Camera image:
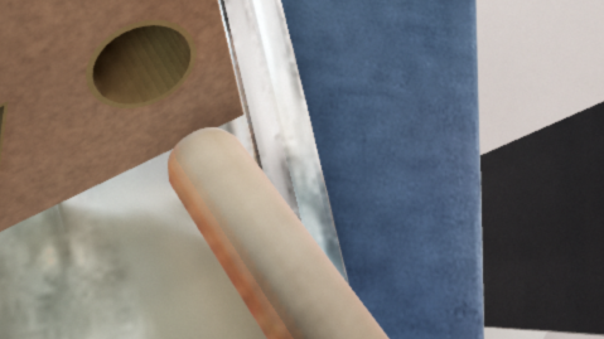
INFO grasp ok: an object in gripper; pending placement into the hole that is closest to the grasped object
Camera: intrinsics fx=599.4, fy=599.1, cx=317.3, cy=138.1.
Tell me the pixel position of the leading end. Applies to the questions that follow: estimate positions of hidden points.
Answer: (194, 146)
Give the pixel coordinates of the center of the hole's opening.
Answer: (143, 66)
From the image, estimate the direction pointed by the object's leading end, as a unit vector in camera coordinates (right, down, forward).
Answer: [-0.56, -0.65, 0.52]
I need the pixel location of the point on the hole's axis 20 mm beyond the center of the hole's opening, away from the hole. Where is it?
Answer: (180, 130)
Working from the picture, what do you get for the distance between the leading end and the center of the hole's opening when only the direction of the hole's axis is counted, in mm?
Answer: 24 mm
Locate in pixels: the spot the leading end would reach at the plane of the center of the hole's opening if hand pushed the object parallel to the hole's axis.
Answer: (150, 70)
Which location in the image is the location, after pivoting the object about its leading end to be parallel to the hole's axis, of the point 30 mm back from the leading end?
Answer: (265, 268)
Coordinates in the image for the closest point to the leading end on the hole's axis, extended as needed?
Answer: (187, 143)
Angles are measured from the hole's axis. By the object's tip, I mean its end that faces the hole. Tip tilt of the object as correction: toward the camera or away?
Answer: As correction, the tip should be tilted 1.8° toward the camera.
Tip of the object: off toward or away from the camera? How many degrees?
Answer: Away, 1.8°
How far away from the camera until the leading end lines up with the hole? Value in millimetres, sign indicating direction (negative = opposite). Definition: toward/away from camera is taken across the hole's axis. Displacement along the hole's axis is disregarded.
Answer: -2
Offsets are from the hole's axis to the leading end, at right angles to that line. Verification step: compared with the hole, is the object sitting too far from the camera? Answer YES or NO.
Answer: YES
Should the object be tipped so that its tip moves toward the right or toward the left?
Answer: Its tip should move toward the right.
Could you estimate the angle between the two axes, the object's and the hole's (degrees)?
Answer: 3.9 deg
